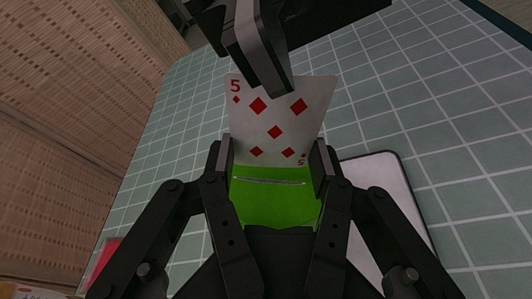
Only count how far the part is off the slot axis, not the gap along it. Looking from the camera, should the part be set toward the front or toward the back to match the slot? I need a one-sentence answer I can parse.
It should be set toward the back.

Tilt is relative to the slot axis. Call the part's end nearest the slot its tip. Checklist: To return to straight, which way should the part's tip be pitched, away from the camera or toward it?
The tip should be pitched 14° toward the camera.

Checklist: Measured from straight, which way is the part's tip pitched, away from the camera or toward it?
The tip is pitched 14° away from the camera.

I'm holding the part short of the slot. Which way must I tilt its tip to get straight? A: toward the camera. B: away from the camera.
A

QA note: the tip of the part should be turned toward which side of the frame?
Left

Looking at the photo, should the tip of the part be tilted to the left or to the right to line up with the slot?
To the left.

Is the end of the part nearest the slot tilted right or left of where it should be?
right

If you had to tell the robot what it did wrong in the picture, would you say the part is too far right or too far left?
I'd say it's too far left.

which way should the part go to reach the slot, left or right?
right
